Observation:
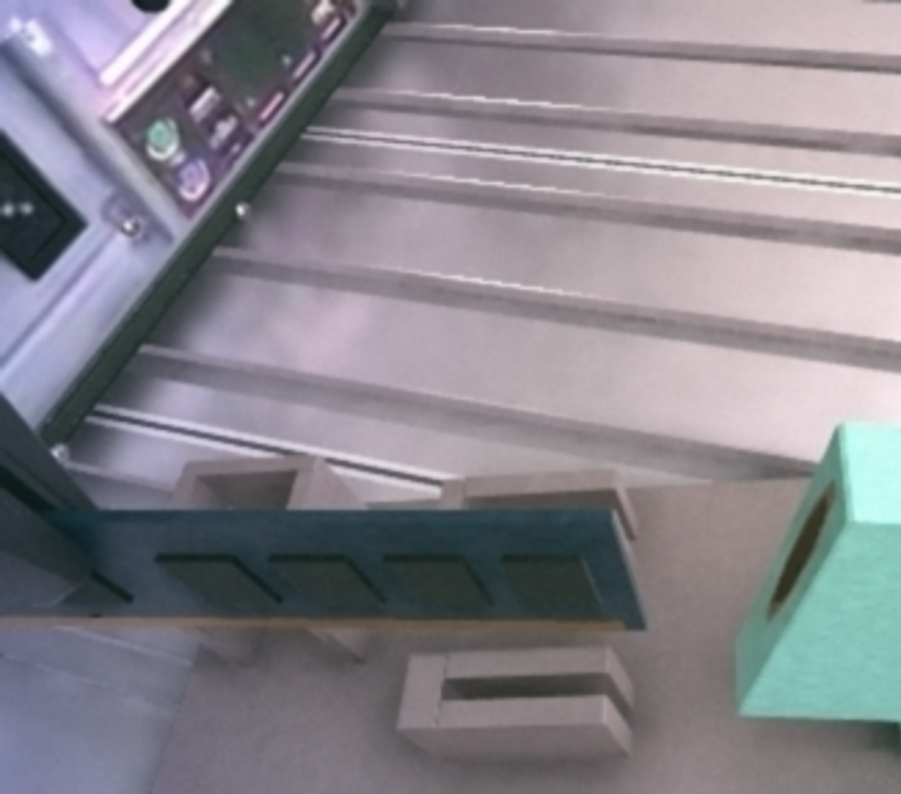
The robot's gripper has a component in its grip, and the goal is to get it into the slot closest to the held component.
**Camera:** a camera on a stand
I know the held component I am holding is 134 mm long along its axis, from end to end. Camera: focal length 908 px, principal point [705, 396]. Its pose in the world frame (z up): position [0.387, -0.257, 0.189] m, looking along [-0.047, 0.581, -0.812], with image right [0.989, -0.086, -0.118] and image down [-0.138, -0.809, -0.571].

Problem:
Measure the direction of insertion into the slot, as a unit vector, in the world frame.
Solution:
[0.96, -0.08, -0.25]

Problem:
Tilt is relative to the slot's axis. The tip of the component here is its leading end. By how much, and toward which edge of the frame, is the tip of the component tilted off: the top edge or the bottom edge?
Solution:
3° toward the top edge

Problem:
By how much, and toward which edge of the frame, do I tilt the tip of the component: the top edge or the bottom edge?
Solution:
3° toward the bottom edge

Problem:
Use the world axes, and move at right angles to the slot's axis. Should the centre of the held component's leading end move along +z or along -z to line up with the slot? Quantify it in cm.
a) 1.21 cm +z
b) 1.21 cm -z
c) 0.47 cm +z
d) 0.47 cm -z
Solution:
d

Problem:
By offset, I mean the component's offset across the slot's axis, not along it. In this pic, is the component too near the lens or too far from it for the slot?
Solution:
Too near

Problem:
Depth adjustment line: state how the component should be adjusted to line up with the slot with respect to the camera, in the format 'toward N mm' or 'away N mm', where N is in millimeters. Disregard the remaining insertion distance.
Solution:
away 6.6 mm

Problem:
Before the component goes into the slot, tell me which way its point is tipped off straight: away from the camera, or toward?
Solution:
Toward

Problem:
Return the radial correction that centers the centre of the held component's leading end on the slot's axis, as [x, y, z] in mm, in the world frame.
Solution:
[-0.8, 5.5, -4.7]
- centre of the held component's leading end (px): [632, 577]
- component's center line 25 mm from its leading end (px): [419, 577]
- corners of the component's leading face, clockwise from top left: [612, 509], [649, 620], [648, 630], [611, 522]
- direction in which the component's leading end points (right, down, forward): [1.00, -0.02, -0.08]

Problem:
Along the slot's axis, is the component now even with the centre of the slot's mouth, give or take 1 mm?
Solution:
no
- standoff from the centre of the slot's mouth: 2.04 cm
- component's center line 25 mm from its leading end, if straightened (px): [407, 565]
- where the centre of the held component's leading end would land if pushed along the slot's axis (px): [808, 586]
